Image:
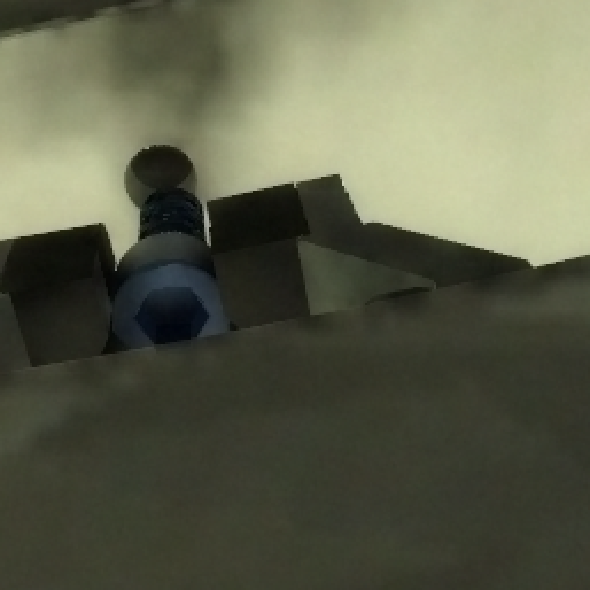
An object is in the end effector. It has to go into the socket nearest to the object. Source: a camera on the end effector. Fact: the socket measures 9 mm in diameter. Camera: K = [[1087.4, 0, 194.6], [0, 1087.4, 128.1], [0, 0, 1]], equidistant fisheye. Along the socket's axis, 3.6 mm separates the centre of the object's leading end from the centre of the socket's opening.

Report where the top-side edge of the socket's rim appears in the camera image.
(160, 145)

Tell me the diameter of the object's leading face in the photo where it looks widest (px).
65

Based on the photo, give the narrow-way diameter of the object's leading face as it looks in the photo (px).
59

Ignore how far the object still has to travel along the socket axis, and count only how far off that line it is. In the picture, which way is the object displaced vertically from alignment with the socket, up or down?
Down

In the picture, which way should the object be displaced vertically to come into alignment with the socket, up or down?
Up

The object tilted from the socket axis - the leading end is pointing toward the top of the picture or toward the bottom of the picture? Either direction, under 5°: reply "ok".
Up

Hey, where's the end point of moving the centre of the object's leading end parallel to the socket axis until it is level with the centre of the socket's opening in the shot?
(172, 208)

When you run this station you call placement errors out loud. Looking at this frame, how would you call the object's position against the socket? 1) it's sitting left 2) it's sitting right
2

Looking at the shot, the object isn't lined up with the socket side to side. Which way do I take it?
Left

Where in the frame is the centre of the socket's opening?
(160, 180)

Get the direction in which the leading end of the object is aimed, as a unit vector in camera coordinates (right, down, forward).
[-0.01, -0.30, 0.95]

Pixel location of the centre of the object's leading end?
(172, 215)

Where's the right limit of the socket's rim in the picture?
(195, 180)
